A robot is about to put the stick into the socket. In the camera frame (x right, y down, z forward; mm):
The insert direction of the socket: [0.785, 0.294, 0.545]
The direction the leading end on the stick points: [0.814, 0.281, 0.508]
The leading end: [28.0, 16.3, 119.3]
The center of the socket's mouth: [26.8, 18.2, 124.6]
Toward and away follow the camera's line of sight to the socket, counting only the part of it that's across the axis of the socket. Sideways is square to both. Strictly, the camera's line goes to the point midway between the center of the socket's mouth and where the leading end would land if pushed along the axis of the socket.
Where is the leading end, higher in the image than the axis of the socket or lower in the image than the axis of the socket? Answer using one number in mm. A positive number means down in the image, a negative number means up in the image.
-1.9
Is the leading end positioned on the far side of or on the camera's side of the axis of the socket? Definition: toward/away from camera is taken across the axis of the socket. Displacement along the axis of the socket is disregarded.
Camera's side
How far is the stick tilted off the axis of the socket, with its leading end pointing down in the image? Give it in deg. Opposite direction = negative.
-1
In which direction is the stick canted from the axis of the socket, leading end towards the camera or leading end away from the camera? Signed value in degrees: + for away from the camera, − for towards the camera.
-3
